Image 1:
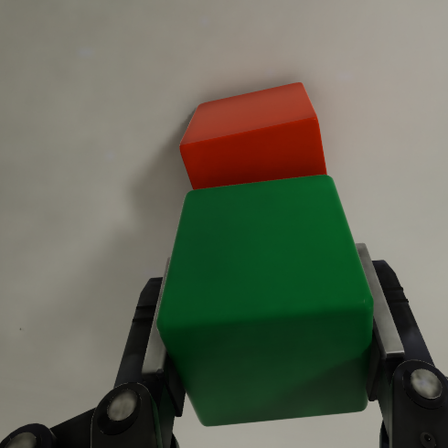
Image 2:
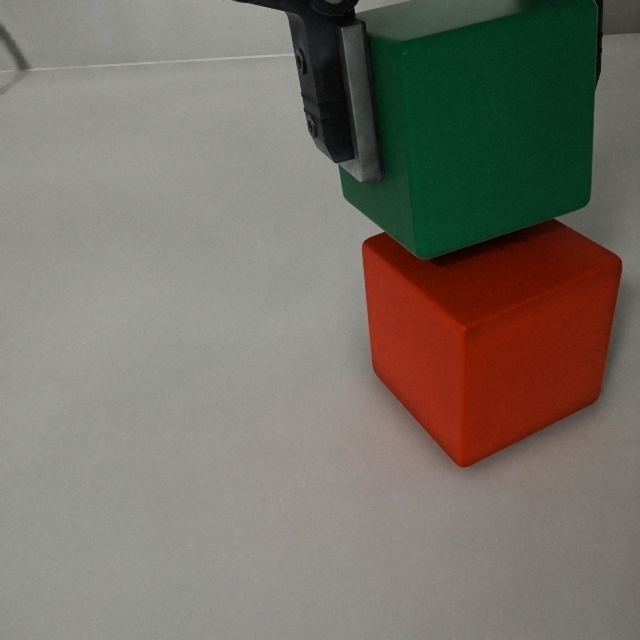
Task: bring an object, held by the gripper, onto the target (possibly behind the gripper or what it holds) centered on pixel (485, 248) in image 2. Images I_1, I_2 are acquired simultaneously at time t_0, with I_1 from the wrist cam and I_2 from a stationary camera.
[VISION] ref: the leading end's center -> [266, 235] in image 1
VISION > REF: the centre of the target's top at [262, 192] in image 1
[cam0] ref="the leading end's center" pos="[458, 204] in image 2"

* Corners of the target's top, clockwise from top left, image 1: [176, 146], [318, 116], [337, 232], [214, 255]
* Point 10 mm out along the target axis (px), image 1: [262, 207]
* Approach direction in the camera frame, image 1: [-0.02, -0.43, 0.90]
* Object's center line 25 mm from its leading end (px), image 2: [452, 113]
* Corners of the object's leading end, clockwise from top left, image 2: [342, 200], [486, 157], [594, 208], [420, 264]
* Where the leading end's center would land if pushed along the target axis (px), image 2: [458, 224]
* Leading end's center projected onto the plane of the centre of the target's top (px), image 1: [266, 224]

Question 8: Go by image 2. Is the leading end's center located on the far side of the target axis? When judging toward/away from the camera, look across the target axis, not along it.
Yes

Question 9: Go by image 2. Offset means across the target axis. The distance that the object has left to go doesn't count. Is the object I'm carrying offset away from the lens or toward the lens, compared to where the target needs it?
It's offset away from the lens.

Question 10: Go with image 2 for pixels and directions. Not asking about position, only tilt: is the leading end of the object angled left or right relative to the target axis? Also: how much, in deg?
3° right

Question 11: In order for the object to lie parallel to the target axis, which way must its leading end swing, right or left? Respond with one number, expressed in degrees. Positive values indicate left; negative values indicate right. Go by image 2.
+3

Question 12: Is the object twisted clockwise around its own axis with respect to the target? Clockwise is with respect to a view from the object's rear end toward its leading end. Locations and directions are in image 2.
Yes

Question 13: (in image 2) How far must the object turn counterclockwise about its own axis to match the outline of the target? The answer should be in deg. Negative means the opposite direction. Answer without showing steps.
+5

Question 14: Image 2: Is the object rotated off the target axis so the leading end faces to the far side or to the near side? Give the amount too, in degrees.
6° to the near side

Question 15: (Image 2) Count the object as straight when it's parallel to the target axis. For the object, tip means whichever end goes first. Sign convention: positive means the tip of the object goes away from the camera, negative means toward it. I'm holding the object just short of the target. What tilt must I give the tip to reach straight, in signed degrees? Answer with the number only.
6

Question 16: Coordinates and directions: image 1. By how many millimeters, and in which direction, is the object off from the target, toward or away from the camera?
14.4 mm away from the camera

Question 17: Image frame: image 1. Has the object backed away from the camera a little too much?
Yes
